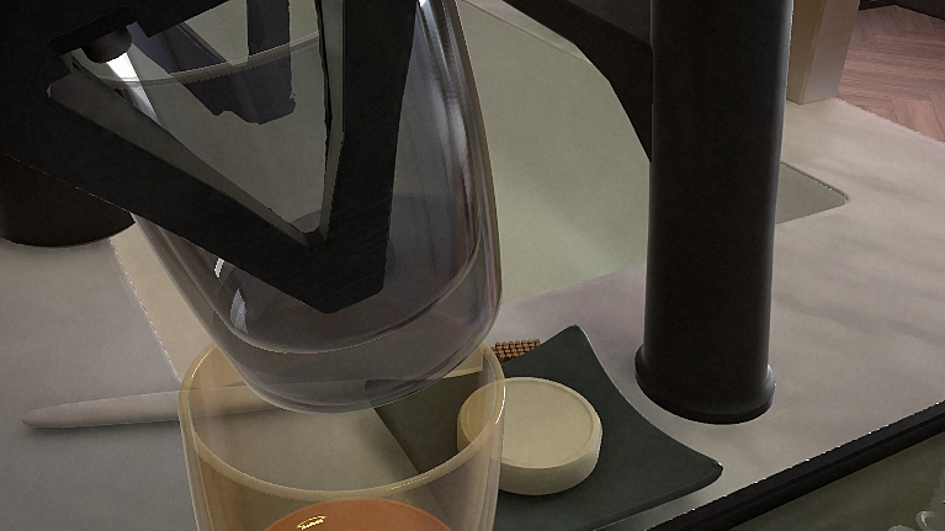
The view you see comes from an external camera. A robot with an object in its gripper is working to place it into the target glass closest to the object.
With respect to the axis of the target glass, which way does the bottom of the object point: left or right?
Right
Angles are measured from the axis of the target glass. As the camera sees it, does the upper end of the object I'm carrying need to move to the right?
Yes
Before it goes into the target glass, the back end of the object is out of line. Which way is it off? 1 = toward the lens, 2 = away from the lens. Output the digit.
1
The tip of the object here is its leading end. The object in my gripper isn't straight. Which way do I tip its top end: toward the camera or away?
Away from the camera.
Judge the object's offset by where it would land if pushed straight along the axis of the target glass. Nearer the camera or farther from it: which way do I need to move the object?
Nearer the camera.
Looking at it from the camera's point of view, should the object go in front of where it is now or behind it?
front
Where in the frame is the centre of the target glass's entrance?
(344, 380)
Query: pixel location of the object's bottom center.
(369, 317)
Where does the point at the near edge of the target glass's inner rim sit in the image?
(345, 490)
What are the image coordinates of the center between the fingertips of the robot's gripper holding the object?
(301, 186)
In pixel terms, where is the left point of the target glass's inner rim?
(187, 387)
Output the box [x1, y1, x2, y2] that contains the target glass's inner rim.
[189, 298, 496, 490]
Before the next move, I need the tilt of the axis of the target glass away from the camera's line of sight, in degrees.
52
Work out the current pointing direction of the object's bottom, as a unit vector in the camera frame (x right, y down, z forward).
[0.21, 0.78, 0.59]
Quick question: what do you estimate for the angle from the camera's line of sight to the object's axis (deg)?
53
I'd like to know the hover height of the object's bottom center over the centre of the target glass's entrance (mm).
9.7
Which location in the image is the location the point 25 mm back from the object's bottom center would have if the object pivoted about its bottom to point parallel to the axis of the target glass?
(367, 219)
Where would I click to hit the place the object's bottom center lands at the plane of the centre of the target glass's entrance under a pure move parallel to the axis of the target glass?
(370, 352)
